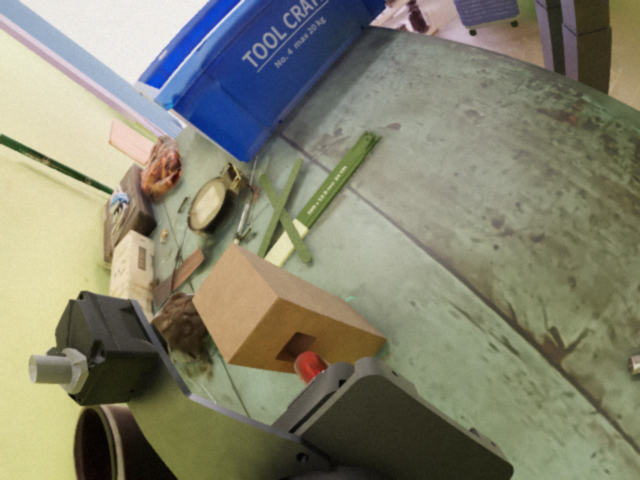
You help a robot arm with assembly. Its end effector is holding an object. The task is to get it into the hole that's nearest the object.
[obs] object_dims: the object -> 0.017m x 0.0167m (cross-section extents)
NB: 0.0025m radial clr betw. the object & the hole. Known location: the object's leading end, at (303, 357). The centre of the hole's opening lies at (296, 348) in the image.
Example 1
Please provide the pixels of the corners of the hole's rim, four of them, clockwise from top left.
(296, 331), (317, 337), (296, 363), (274, 359)
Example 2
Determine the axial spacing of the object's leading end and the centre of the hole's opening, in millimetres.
4.4 mm
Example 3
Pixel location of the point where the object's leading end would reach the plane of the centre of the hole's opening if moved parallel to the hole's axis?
(299, 352)
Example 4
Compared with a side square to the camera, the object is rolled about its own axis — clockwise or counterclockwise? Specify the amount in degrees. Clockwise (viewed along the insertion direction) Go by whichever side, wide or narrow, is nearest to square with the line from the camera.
counterclockwise, 10°
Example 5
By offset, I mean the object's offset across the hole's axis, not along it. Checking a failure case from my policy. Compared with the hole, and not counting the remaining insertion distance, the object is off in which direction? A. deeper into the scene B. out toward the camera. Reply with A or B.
A
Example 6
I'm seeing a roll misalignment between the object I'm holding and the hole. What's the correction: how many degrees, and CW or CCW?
12° CCW
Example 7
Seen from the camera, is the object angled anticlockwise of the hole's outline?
No
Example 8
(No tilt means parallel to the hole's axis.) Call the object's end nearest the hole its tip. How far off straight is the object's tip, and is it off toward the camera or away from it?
9°, toward the camera
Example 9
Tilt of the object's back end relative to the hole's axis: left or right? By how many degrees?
right, 1°
